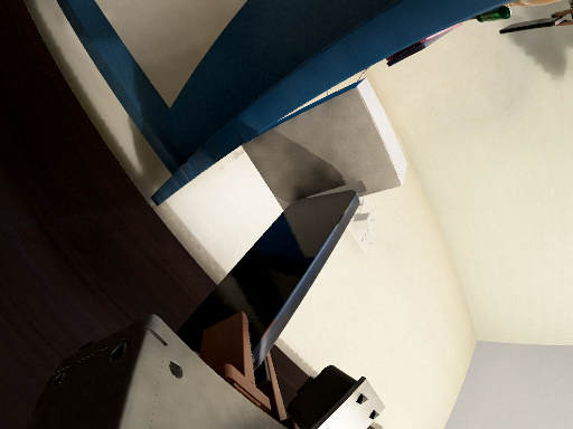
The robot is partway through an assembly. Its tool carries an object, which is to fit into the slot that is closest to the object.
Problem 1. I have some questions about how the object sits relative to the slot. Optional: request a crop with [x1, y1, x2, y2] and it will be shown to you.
[220, 170, 420, 370]
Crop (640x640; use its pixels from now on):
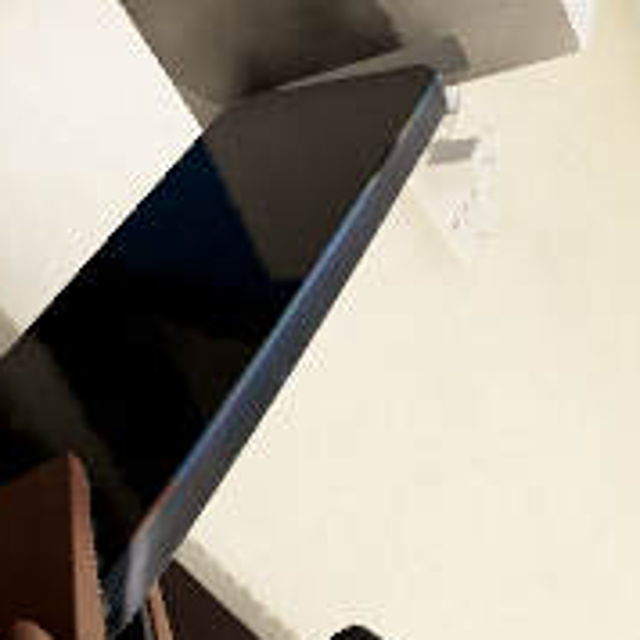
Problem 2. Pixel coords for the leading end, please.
x=338, y=94
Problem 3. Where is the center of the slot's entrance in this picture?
x=345, y=84
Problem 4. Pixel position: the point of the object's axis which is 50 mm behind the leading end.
x=256, y=203
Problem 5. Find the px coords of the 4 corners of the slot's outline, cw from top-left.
x=234, y=100, x=454, y=33, x=471, y=68, x=252, y=128
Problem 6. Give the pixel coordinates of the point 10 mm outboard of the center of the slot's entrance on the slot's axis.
x=334, y=104
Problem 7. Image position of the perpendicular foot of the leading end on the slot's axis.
x=342, y=89
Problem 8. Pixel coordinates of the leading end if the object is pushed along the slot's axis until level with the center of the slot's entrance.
x=341, y=89
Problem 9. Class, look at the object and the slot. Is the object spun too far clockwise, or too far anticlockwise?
clockwise
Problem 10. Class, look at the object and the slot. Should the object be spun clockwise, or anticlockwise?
anticlockwise
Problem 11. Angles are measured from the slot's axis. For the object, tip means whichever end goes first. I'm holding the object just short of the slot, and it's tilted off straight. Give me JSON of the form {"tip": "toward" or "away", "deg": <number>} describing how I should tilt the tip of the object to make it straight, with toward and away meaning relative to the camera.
{"tip": "away", "deg": 2.9}
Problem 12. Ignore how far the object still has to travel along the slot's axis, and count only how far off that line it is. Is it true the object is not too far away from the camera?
No
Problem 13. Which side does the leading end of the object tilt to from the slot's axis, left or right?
right
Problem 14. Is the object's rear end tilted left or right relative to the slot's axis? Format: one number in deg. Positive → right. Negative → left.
-4.4
